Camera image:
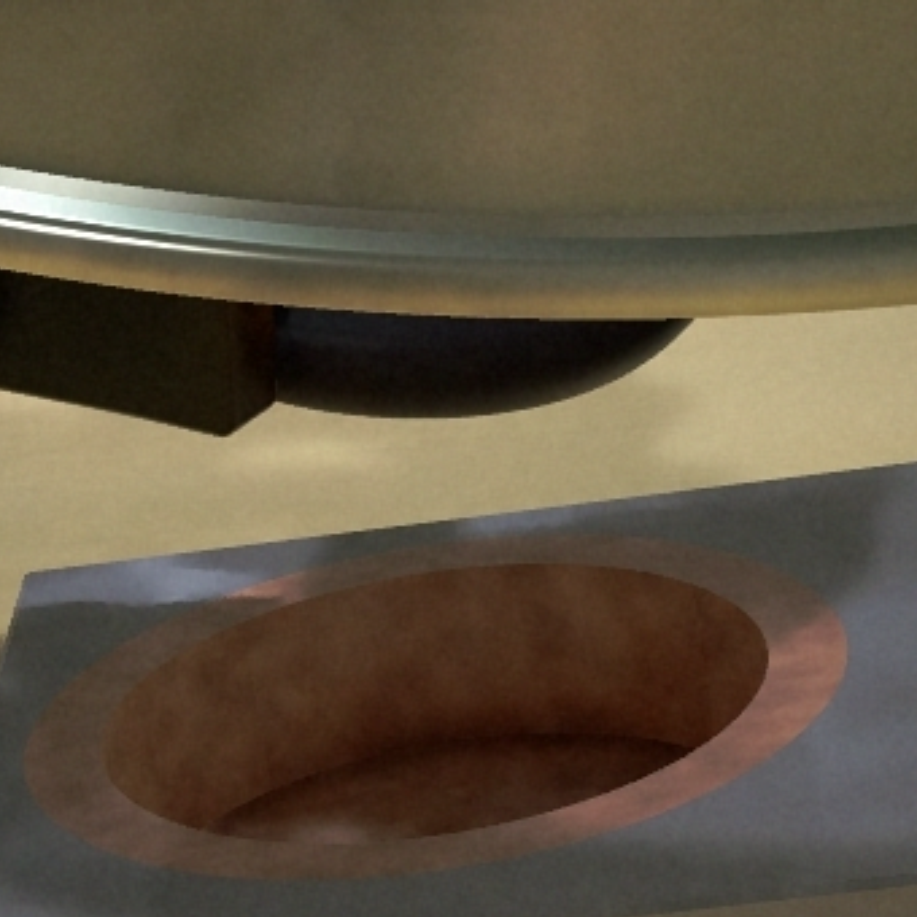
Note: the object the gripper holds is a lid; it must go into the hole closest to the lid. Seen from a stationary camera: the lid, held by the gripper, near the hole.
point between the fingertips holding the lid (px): (489, 171)
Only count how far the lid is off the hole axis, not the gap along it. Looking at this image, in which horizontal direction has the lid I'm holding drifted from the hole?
To the right.
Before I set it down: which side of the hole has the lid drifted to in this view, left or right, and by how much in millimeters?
Right, 1.9 millimeters
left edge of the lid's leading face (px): (103, 295)
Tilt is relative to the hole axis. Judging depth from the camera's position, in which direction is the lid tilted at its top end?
Toward the camera's position
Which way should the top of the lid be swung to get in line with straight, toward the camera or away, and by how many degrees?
Away from the camera, 8.2°
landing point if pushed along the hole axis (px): (455, 700)
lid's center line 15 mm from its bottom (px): (401, 134)
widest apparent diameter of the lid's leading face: 576 px
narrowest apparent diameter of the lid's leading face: 256 px
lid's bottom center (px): (390, 299)
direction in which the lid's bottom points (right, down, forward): [-0.04, 0.85, 0.52]
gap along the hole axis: 36.6 mm
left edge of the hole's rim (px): (100, 750)
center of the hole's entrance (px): (432, 696)
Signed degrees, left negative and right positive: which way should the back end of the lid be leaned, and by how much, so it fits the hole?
-11.3°
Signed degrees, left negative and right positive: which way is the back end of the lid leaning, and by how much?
+11.3°
